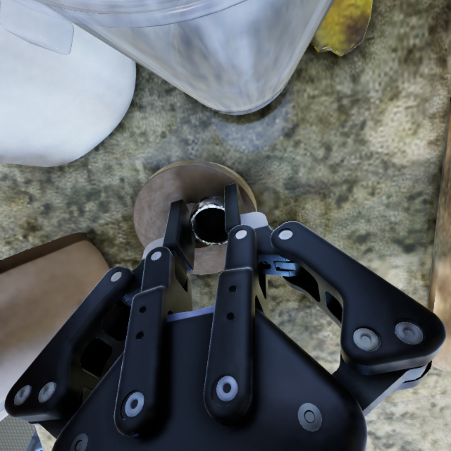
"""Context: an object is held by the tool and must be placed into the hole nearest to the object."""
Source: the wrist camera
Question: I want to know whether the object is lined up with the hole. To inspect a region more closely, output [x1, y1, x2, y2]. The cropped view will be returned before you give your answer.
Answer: [100, 140, 270, 310]
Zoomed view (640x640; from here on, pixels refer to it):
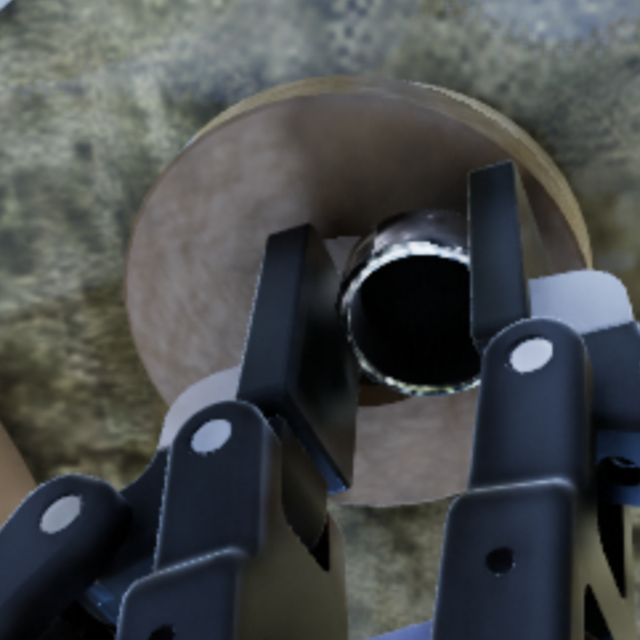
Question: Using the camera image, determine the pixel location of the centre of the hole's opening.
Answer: (357, 326)
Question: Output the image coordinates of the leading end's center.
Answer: (430, 286)
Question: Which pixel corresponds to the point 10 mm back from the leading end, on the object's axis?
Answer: (427, 319)
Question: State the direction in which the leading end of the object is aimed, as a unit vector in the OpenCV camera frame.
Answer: [0.01, -0.54, 0.84]
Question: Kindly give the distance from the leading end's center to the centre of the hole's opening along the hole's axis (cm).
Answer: 0.3
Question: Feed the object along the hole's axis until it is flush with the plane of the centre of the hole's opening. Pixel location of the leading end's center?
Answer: (431, 278)
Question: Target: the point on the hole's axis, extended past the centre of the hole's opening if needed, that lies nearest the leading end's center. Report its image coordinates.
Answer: (355, 334)
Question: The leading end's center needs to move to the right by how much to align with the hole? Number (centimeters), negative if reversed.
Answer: -1.0
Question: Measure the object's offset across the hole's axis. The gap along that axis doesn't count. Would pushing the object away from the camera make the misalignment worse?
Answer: No
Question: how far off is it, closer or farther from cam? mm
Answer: closer, 12 mm
